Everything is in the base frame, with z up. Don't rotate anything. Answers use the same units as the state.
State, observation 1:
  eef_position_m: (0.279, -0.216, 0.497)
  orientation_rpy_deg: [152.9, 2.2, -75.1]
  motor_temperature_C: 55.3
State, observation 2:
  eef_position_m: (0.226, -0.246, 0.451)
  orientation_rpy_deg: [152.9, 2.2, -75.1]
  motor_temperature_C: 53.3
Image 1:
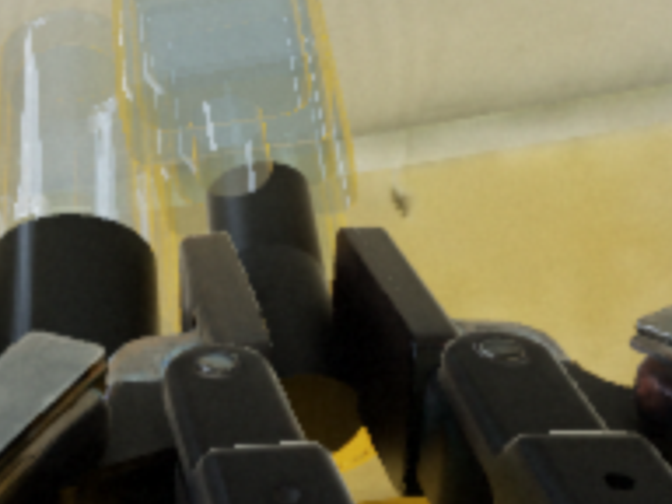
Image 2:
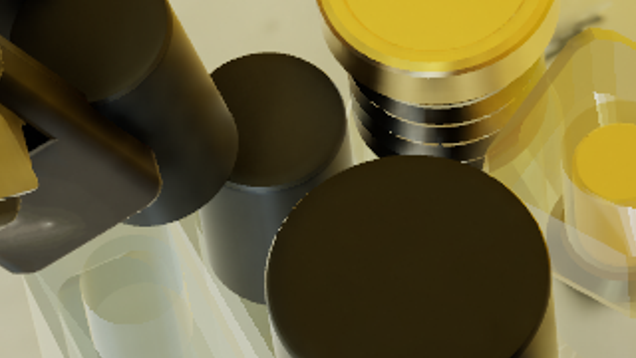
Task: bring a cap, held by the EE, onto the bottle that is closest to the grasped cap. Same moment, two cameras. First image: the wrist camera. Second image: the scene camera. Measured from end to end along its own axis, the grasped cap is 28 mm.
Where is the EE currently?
(0.226, -0.246, 0.451)
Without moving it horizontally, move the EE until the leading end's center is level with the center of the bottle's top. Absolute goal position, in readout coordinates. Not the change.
(0.226, -0.246, 0.431)
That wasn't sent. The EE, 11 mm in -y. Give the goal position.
(0.226, -0.257, 0.451)
